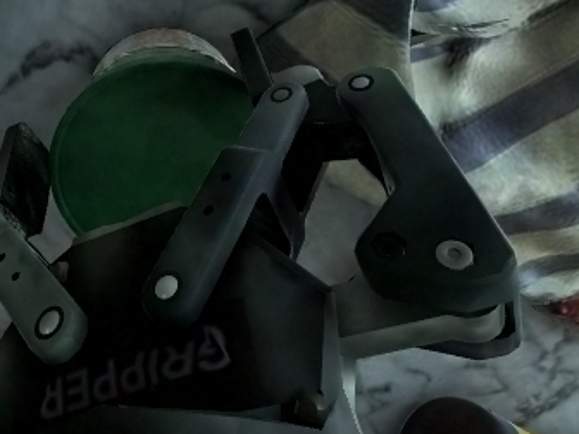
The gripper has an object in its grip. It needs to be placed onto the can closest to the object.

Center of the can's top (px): (166, 141)
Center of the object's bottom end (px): (170, 169)
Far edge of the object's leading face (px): (181, 266)
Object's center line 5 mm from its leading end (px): (170, 176)
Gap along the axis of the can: 29.5 mm
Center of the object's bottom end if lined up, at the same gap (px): (169, 167)
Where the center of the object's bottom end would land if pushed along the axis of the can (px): (168, 142)
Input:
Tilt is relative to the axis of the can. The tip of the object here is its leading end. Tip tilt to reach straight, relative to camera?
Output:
7° away from the camera.
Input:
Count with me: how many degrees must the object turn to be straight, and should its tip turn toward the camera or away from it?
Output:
7 degrees, away from the camera.
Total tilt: 8 deg
